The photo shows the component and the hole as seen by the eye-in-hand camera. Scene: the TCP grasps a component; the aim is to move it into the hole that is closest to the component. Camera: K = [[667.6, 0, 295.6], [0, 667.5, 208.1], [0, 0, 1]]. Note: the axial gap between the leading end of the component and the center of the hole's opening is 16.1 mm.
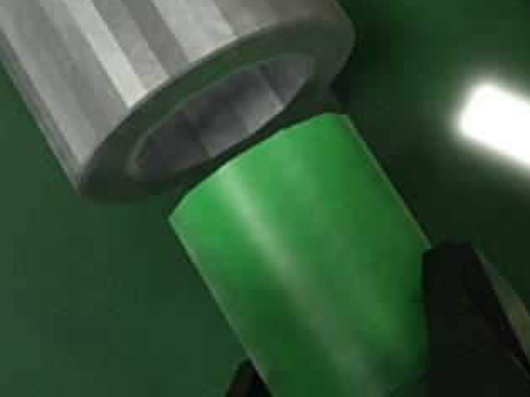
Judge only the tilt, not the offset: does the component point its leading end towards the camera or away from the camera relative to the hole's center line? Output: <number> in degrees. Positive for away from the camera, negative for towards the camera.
0
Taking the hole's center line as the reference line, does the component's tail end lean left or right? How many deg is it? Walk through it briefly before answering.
Leading end at (259, 171)
50 mm back along its center line: (375, 360)
If it were straight, that would be at (376, 359)
The difference has a component of 1.2 px left
At about 4.54 px/mm, that's 1.2 / 4.54 = 0.3 mm
Its tail end leans asin(0.3 / 50) = 0° that way
So: 0°
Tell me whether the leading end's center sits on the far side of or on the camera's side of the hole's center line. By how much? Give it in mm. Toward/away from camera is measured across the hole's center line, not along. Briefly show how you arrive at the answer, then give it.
Leading end at (259, 171), hole at (223, 121)
Gap along the axis ≈ 16.1 mm
Pushed straight in, it lands at (223, 114)
Its miss has a component of 6.0 px towards the camera
Scale that way ≈ 1.31 px/mm
Offset = 6.0 / 1.31 = 4.6 mm
So: camera's side, 4.6 mm
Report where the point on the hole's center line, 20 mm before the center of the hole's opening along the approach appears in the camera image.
(266, 190)
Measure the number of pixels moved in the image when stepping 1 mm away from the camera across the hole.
1.3
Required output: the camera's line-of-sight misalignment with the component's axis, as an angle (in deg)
78°
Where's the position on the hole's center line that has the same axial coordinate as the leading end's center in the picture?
(258, 176)
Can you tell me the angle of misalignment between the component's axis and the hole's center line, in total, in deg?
0°
